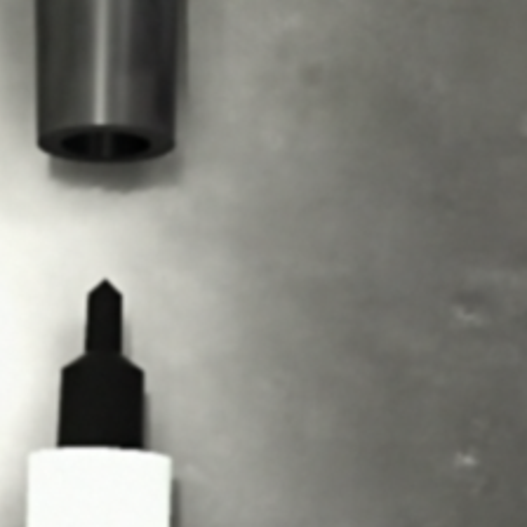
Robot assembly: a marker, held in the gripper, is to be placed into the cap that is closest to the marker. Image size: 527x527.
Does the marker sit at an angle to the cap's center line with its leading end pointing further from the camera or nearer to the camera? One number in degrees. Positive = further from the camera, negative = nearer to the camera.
3
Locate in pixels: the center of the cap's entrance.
(106, 144)
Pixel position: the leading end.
(105, 278)
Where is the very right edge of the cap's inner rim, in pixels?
(151, 145)
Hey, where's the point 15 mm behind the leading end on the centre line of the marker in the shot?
(101, 406)
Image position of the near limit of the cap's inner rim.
(106, 131)
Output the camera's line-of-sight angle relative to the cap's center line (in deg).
74°
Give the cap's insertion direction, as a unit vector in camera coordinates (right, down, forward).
[0.01, -0.98, 0.19]
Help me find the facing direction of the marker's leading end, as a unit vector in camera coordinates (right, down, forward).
[0.03, -0.97, 0.24]
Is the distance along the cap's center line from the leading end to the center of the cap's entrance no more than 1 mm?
no
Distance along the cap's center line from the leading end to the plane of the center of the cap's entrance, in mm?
16 mm
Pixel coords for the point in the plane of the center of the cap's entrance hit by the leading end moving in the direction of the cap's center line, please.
(106, 148)
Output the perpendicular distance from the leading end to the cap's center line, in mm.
2 mm
